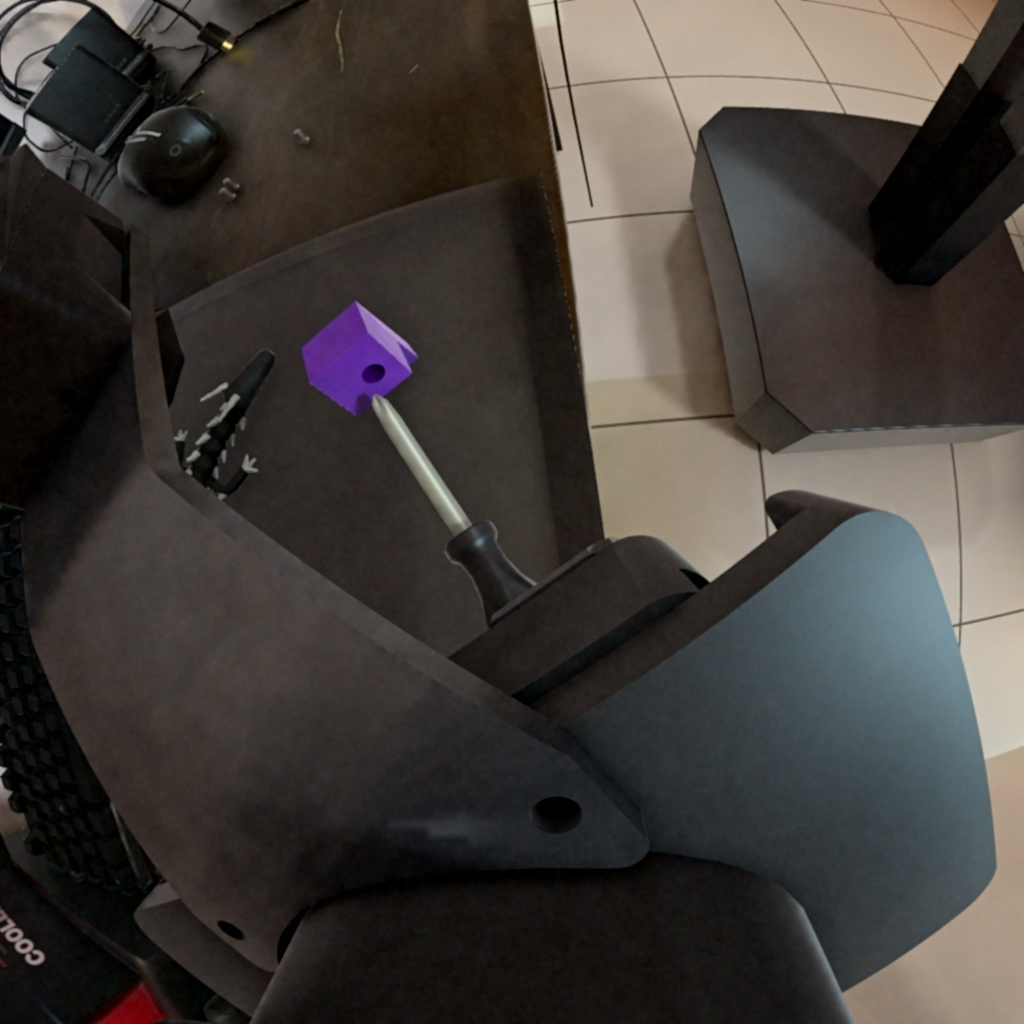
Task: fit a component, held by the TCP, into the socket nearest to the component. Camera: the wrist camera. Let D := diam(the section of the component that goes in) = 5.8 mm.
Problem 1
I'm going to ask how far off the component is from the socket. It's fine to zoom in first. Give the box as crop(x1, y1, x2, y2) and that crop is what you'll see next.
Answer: crop(310, 310, 440, 440)
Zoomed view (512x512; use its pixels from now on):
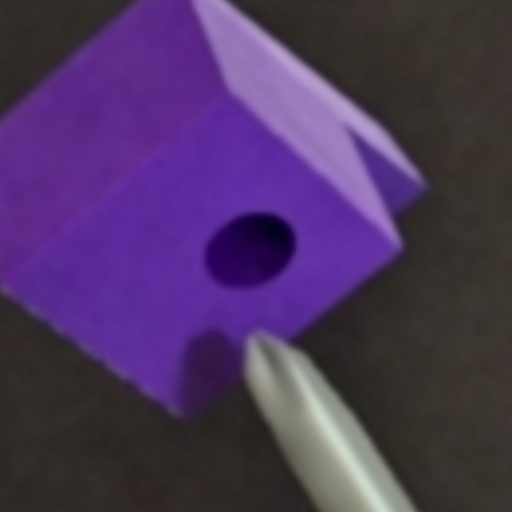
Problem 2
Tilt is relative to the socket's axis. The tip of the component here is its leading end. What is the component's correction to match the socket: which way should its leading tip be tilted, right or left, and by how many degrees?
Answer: Right, 9.8 degrees
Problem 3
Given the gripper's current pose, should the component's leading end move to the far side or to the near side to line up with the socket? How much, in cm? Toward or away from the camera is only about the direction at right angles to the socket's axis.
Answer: Near side, 0.11 cm
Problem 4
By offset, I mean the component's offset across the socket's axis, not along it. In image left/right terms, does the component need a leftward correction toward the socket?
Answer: No
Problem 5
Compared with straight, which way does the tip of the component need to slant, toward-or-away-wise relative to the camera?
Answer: Away from the camera
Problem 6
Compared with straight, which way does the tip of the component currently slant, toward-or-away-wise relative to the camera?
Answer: Toward the camera
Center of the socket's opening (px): [250, 251]
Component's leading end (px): [255, 337]
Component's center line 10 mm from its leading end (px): [316, 431]
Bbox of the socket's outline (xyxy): [203, 212, 296, 289]
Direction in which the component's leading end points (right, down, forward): [-0.56, -0.80, 0.20]
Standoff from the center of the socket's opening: 0.87 cm
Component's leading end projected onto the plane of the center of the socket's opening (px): [230, 270]
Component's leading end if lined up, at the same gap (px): [276, 318]
